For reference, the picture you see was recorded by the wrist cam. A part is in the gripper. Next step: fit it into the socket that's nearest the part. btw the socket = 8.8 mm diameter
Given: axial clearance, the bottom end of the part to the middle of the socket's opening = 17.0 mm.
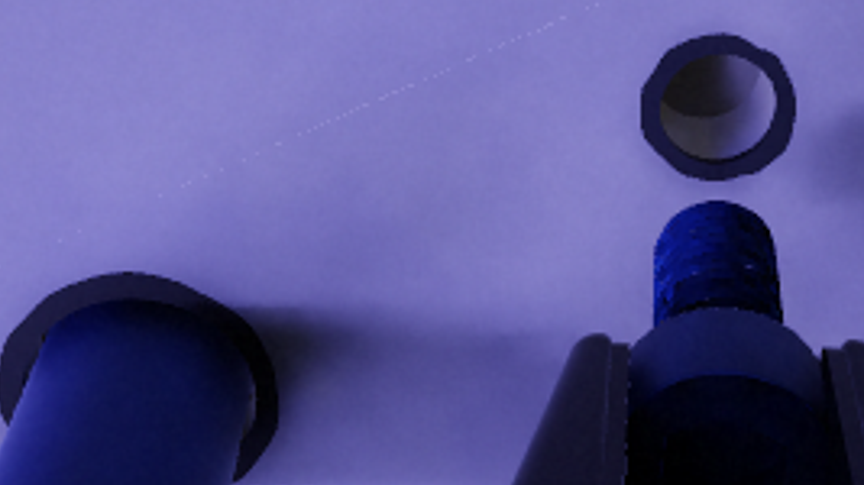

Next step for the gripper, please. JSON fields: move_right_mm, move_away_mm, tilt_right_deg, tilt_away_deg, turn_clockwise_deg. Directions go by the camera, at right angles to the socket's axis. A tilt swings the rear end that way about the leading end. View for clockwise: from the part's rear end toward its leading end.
{"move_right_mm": 3.0, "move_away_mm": -2.7, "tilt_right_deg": 6, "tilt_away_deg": 2, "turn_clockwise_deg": 0}
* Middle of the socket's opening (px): [718, 110]
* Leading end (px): [715, 251]
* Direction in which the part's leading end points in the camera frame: [-0.04, -0.45, 0.89]
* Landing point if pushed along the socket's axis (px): [689, 153]
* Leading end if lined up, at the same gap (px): [748, 204]
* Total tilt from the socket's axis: 6 degrees
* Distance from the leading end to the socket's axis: 4.1 mm
